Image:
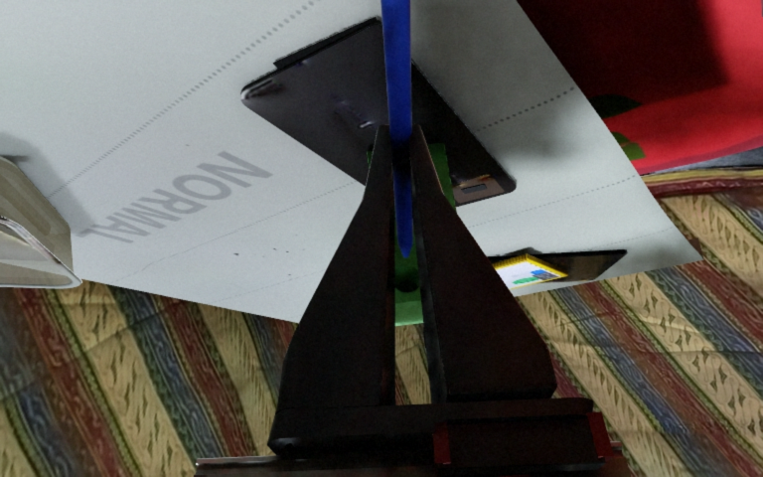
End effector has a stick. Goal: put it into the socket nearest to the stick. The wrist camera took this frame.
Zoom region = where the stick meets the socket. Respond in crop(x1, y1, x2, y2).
crop(340, 230, 450, 340)
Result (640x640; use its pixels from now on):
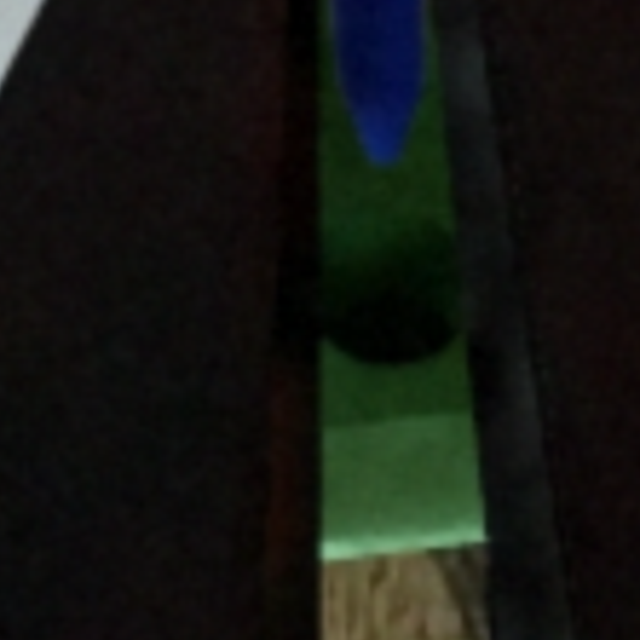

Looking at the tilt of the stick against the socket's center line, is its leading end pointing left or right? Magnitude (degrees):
1.3 degrees right

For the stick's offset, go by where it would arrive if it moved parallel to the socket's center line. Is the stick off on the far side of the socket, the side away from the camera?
Yes

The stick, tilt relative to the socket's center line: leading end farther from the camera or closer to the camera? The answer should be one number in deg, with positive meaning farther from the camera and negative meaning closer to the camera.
-7.8

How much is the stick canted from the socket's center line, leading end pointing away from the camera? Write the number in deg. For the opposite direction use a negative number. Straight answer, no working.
-7.8

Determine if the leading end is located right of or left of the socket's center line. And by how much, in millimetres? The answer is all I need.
0 mm

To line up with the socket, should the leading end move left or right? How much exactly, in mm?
0 mm

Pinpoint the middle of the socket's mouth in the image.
(389, 287)

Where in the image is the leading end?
(384, 157)

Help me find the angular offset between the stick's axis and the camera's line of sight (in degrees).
27.1

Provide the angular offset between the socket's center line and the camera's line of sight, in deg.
16.8

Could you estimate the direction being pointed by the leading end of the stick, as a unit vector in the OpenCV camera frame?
[0.06, 0.49, 0.87]

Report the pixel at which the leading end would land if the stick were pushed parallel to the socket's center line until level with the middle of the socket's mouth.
(384, 174)
